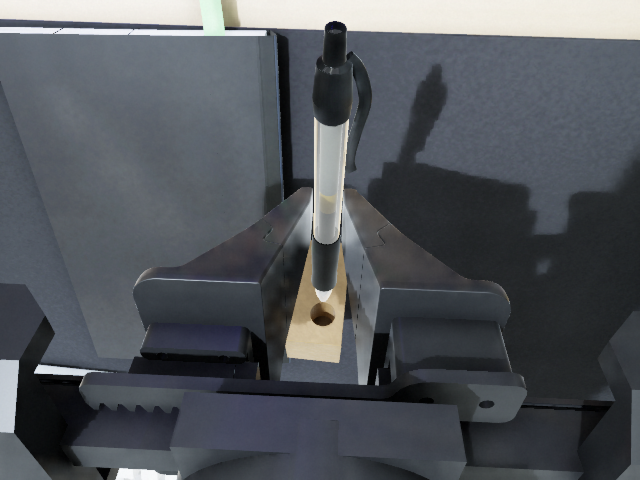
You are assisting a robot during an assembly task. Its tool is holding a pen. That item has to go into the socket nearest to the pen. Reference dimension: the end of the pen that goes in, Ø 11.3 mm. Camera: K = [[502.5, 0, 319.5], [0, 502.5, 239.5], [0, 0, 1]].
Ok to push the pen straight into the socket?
No. Tilt the pen's rear end 4.7 deg nearer to the camera, pivoting on its leading end. Then push it straight in.
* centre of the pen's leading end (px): x=323, y=298
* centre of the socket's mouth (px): x=322, y=314
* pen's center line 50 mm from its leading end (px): x=325, y=240
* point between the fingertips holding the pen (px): x=331, y=196
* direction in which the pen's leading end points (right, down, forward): [-0.02, 0.55, 0.84]
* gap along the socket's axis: 21.2 mm
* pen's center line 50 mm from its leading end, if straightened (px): x=324, y=250
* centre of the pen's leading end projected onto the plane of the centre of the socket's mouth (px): x=322, y=314
